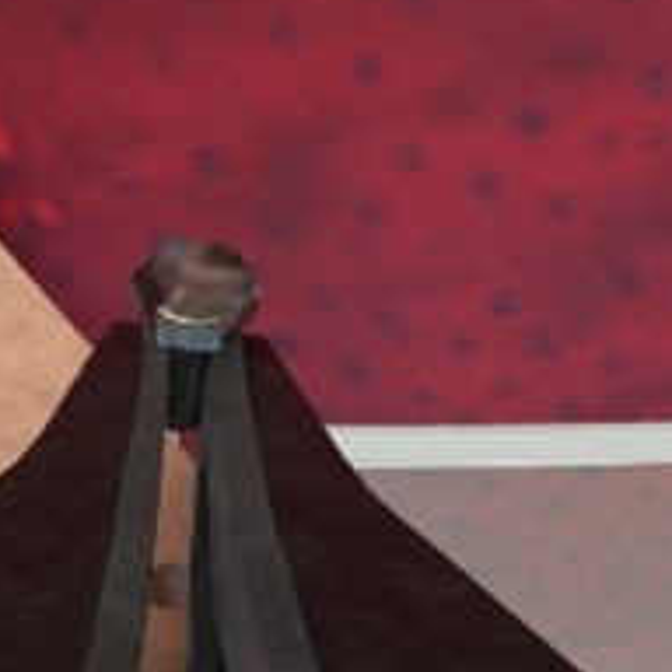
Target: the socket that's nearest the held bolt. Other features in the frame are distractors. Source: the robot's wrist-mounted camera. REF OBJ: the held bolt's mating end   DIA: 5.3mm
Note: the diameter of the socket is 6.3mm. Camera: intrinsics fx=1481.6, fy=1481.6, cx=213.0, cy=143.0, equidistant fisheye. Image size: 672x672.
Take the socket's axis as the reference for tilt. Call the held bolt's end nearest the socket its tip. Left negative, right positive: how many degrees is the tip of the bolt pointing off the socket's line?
-4°
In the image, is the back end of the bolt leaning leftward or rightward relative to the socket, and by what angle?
Rightward, 4°
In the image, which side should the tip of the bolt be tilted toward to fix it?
Right
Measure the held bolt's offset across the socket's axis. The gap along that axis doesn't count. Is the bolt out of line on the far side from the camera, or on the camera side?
On the far side from the camera, 2.4 mm.
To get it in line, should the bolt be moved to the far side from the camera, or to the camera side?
To the camera side, 2.4 mm.
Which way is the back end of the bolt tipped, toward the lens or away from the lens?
Toward the lens
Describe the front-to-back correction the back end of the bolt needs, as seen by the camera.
Leaning away from the camera
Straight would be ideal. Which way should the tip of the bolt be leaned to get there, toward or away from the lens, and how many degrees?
Toward the lens, 6°
